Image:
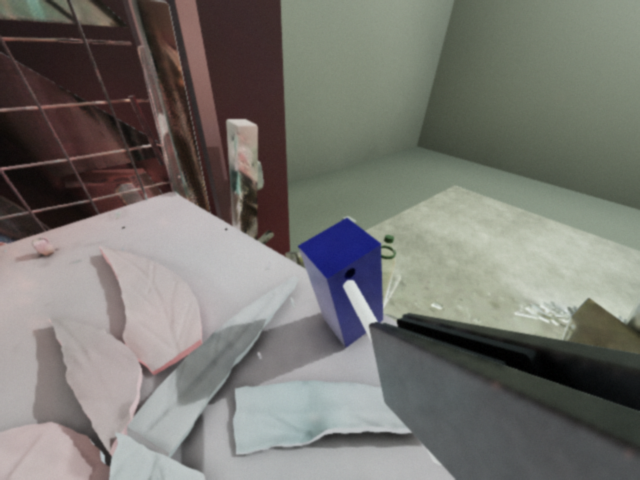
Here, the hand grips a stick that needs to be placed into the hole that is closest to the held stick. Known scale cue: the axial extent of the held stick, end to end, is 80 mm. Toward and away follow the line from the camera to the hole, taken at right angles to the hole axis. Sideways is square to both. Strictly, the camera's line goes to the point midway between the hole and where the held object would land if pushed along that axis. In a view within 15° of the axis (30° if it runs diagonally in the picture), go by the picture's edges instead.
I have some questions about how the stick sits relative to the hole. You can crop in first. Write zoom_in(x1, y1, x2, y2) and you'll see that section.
zoom_in(310, 240, 410, 340)
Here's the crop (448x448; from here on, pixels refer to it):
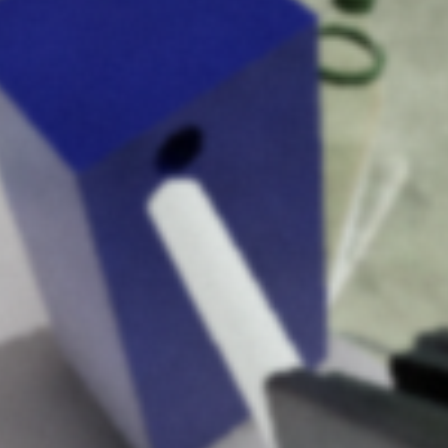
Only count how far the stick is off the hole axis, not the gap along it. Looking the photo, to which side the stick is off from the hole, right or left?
Left
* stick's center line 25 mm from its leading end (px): [261, 358]
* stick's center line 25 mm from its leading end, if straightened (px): [308, 337]
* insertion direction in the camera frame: [-0.53, -0.52, 0.67]
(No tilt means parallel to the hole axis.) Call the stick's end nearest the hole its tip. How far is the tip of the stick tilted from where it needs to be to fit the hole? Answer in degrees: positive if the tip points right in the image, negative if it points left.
+12°
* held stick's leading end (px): [170, 191]
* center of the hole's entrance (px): [179, 150]
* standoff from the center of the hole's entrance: 3.7 mm
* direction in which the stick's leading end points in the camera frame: [-0.31, -0.59, 0.75]
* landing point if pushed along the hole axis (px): [152, 173]
